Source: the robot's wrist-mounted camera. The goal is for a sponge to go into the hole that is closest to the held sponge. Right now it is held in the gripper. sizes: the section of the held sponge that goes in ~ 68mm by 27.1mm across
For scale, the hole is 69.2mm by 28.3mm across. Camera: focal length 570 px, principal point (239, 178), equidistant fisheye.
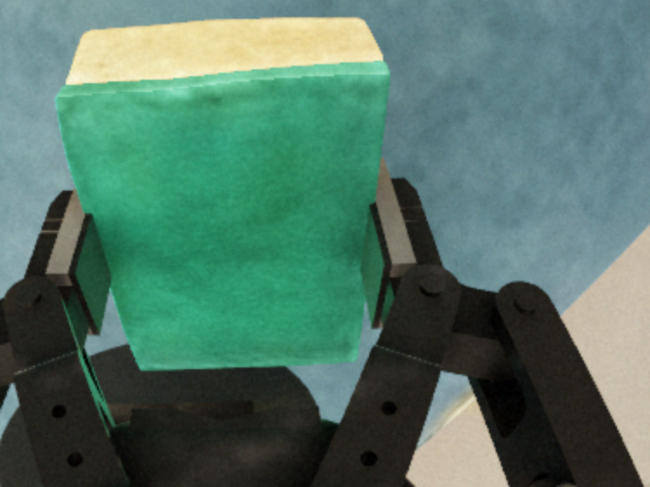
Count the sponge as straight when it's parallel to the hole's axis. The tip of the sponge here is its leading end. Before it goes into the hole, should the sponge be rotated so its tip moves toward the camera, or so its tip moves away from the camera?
It should be rotated so its tip moves toward the camera.

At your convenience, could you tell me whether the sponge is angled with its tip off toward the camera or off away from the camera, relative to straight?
Away

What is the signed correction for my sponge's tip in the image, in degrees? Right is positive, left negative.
-2.4°

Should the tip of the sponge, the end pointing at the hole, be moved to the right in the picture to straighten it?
No

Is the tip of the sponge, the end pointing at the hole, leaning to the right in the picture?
Yes

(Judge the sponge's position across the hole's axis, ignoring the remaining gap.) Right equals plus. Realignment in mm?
-35 mm

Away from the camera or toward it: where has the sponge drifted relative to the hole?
Away from it

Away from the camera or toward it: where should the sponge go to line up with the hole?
Toward it

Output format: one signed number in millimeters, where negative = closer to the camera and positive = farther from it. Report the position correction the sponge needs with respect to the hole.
-2
